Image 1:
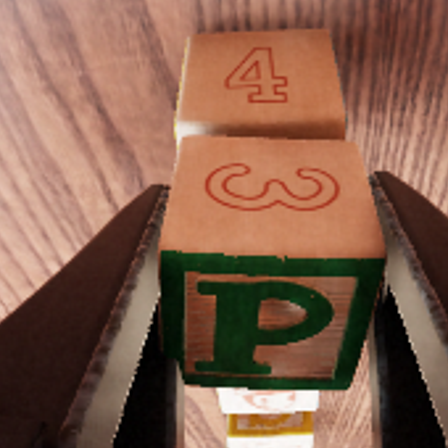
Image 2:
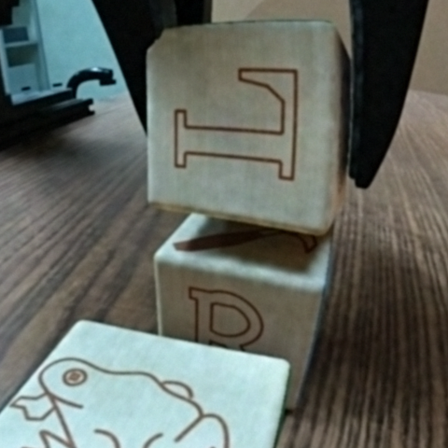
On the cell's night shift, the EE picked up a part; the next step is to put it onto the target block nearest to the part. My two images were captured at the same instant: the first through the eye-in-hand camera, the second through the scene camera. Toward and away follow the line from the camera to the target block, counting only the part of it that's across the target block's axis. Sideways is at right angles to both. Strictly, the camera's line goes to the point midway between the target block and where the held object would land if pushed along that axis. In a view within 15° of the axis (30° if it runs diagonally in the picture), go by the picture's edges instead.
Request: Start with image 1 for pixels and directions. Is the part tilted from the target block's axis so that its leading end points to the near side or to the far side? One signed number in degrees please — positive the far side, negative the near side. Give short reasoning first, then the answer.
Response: If it were straight, the part would be seen about 48° from end-on
It's seen about 37° from end-on
Its back end leans 48 - 37 = 11° to the near side, so its leading end points to the far side
=> +11

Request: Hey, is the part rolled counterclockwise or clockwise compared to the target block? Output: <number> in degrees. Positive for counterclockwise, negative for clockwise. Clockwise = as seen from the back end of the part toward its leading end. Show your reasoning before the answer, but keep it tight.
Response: Across its leading end, its midline runs from (180, 202) to (347, 209)
Matched to the target block, that would run from (180, 208) to (348, 203)
So it's rolled about 5° clockwise
=> -5

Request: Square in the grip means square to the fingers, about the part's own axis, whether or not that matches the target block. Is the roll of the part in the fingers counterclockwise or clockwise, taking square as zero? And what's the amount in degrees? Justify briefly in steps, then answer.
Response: Across its leading end, its midline runs from (180, 202) to (347, 209)
Square in the fingers, that would run from (180, 209) to (348, 202)
So it's rolled about 6° clockwise
=> 6° clockwise

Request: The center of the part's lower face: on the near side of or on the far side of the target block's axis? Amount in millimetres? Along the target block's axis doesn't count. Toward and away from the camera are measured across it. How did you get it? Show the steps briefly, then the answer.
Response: Image 1: leading end at (264, 206), target block at (262, 184)
Image 2: leading end at (257, 204), target block at (255, 229)
Let g be the gap along the axis, d the offset away from image 1's camera, and s the offset to the right in image 1
s ≈ 0.2 mm
In image 1 it looks 4.0 mm out along the axis: 0.72 g + 0.69 d = 4.0
In image 2 it looks 4.4 mm out along the axis: 0.9 g - 0.42 d - 0.09 s = 4.4
Solving: g = 5.1 mm, d = 0.5 mm
=> 0.5 mm to the far side
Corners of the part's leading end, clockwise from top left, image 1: (180, 130), (359, 138), (335, 269), (179, 263)
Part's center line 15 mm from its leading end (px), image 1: (264, 263)
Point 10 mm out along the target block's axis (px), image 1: (263, 226)
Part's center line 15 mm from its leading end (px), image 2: (261, 121)
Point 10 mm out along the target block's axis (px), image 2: (257, 178)
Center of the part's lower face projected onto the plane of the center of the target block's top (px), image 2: (255, 230)
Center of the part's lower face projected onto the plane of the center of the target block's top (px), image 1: (263, 186)
